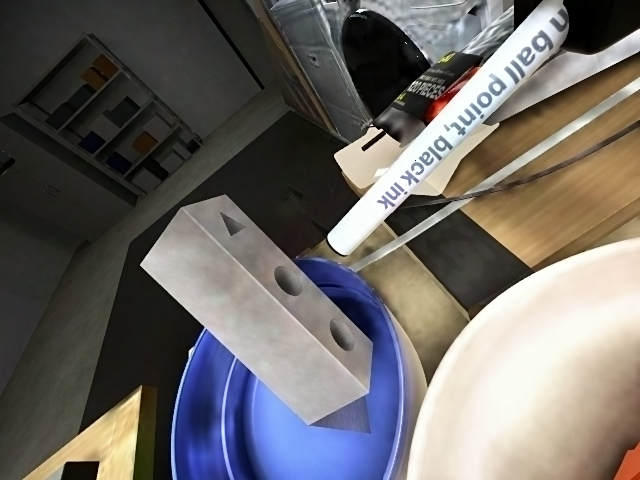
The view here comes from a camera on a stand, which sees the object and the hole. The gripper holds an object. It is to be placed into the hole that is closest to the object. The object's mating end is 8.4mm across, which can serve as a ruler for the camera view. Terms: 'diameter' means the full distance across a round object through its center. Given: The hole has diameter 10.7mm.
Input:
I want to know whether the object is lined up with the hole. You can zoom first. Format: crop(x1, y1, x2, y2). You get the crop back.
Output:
crop(230, 110, 440, 320)
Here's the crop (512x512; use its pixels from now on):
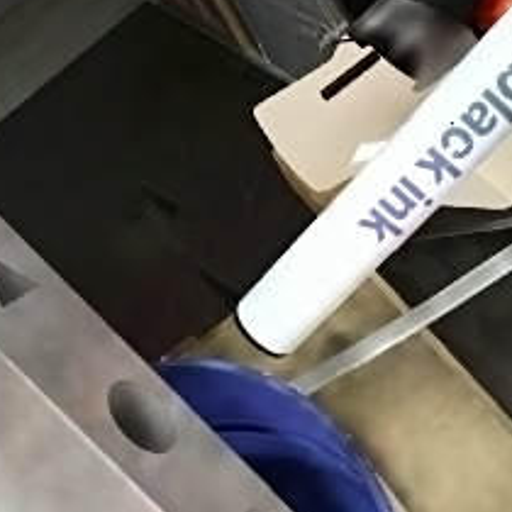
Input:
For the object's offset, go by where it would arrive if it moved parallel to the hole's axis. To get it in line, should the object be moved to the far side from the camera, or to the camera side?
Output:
To the camera side, 5 mm.
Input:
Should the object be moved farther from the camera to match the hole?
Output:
No
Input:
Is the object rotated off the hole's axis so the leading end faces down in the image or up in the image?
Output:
Down
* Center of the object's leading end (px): (258, 334)
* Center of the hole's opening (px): (142, 416)
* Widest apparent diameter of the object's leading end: 71 px
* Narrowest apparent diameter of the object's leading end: 27 px
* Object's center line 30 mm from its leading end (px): (450, 135)
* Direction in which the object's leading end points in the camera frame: [-0.62, 0.68, 0.40]
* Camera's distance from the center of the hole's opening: 8.1 cm
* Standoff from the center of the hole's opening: 17 mm
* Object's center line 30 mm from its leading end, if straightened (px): (467, 152)
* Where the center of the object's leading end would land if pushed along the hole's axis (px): (167, 414)
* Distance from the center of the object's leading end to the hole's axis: 5 mm
